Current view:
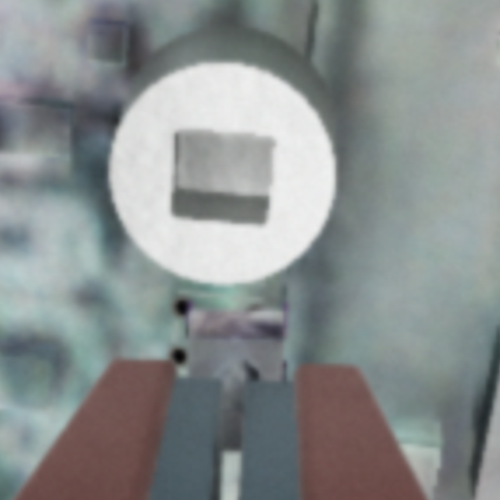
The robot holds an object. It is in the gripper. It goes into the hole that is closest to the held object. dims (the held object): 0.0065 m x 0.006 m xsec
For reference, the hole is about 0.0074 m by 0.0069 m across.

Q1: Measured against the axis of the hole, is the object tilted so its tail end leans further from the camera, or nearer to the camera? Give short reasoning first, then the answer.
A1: If it were straight, the object would be seen about 25° from end-on
It's seen about 33° from end-on
Its tail end leans 33 - 25 = 8° further from the camera, so its leading end points nearer to the camera
=> further
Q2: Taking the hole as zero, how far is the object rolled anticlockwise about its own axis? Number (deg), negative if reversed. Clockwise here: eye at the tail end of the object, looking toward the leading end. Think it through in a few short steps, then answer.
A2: Across its leading end, its midline runs from (188,335) to (287,337)
Matched to the hole, that would run from (188,332) to (286,339)
So it's rolled about 4° anticlockwise
=> 4
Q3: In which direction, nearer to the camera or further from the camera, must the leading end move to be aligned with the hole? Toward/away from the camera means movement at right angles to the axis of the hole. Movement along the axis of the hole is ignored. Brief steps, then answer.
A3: Leading end at (237,336), hole at (222,177)
Gap along the axis ≈ 20.5 mm
Pushed straight in, it lands at (250,222)
Its miss has a component of 40.3 px further from the camera
Scale that way ≈ 12.92 px/mm
Offset = 40.3 / 12.92 = 3.1 mm
=> nearer
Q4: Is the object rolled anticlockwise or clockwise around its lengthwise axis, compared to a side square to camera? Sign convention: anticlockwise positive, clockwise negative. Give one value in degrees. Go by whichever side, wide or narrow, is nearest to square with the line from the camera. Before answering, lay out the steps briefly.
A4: Across its leading end, its midline runs from (188,335) to (287,337)
Square to the camera, that would run from (188,333) to (286,338)
So it's rolled about 2° anticlockwise
=> 2
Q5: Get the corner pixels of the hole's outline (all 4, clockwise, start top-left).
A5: (175,127), (275,136), (267,226), (170,217)
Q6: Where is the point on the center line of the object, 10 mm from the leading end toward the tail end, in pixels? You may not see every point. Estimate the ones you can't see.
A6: (233,426)
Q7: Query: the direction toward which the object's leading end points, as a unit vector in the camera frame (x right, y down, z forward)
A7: [0.04, -0.70, 0.72]
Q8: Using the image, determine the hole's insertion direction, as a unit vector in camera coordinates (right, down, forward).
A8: [0.06, -0.58, 0.81]
